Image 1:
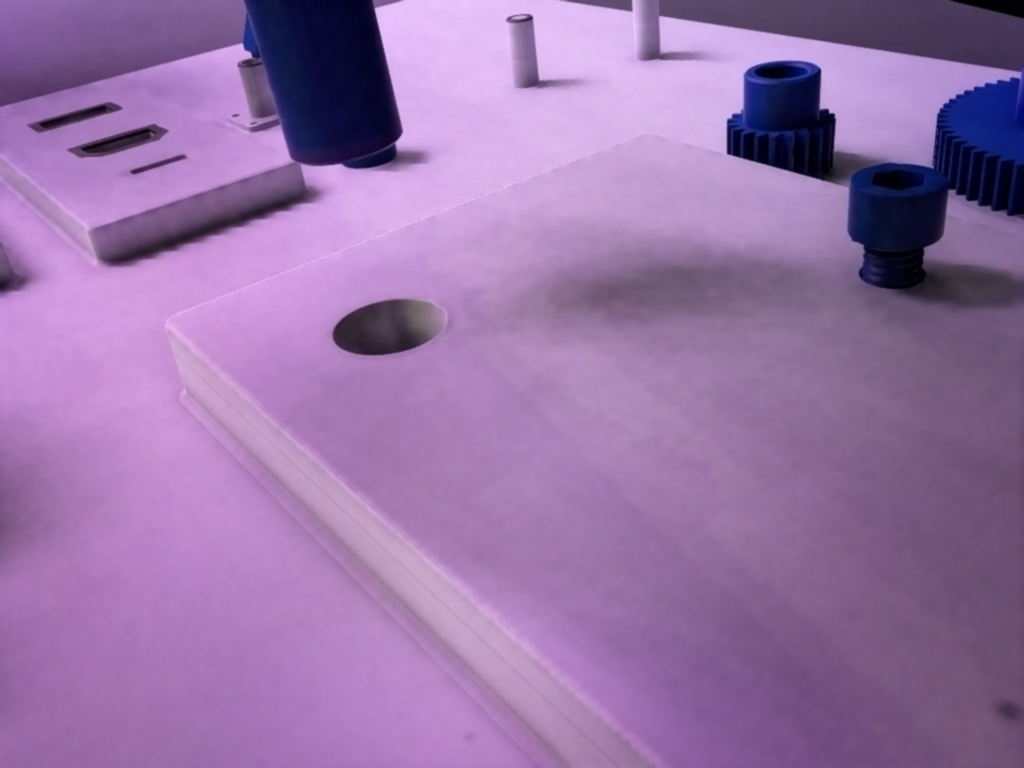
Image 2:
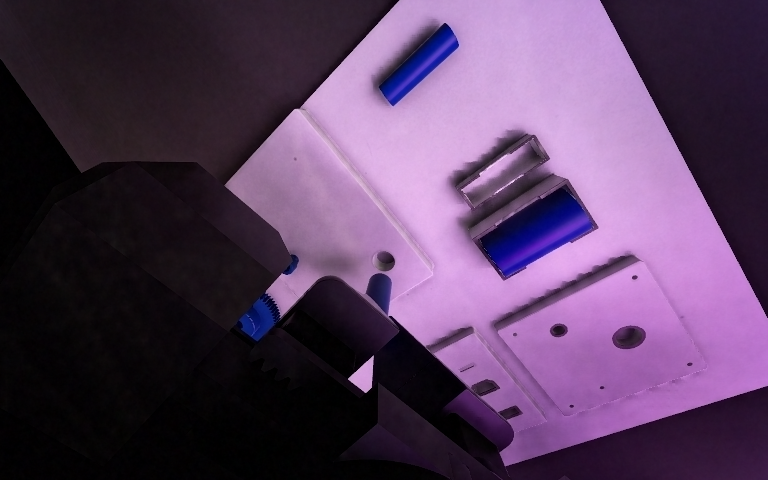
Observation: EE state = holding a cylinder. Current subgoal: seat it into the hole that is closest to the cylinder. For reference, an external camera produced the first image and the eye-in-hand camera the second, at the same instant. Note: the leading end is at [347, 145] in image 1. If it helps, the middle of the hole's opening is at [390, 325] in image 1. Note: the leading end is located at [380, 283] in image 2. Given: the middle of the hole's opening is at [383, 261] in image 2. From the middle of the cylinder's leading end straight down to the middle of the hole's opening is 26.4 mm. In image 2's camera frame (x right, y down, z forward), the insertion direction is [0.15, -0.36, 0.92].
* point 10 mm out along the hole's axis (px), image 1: [377, 263]
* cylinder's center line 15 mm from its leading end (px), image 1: [318, 34]
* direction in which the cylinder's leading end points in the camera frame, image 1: [0.17, 0.84, 0.52]
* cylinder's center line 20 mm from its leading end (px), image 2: [377, 300]
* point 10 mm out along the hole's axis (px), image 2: [381, 267]
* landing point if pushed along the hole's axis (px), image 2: [386, 265]
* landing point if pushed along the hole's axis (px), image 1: [381, 314]
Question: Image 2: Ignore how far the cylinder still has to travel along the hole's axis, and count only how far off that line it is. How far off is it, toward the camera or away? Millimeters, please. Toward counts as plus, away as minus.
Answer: -3 mm
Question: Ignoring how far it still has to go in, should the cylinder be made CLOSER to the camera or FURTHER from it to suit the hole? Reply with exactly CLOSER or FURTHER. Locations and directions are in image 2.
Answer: CLOSER
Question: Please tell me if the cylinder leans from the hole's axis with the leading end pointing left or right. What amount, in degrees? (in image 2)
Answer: left, 3°
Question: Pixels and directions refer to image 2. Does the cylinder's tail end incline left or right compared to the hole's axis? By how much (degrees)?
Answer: right, 3°
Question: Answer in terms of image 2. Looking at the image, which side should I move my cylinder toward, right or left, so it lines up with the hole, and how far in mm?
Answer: Left, 3 mm
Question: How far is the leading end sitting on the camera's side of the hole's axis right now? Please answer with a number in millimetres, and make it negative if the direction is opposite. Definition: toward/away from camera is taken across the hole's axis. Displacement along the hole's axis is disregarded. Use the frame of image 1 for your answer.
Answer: -4
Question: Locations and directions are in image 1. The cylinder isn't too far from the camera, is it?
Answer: Yes, it is.
